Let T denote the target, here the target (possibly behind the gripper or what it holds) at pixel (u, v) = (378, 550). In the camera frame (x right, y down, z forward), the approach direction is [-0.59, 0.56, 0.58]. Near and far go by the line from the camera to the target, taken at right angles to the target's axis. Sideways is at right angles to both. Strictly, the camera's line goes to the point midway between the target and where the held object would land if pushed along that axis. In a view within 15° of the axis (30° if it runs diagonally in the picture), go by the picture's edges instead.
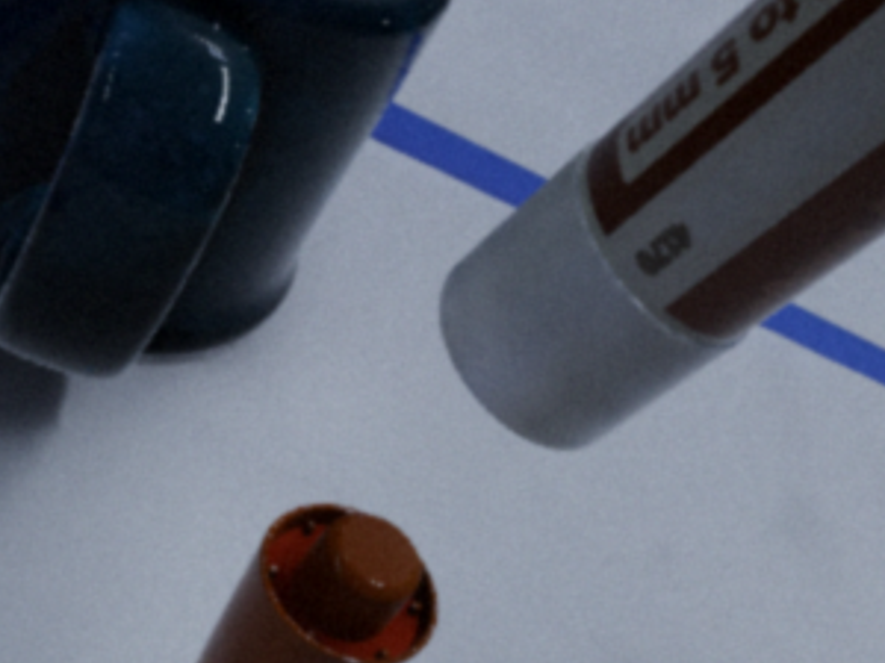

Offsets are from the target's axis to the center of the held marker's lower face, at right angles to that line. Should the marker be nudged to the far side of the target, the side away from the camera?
Yes
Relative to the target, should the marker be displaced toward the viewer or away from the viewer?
Away from the viewer
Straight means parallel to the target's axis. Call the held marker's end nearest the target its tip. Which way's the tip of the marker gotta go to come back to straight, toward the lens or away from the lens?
Toward
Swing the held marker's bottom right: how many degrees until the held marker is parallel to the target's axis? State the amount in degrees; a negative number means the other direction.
9
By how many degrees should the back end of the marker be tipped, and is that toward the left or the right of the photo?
9°, toward the left.
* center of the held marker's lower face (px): [530, 353]
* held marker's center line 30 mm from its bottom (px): [806, 131]
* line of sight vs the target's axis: 45°
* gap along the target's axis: 31 mm
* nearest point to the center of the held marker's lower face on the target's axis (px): [550, 345]
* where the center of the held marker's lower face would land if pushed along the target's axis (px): [357, 561]
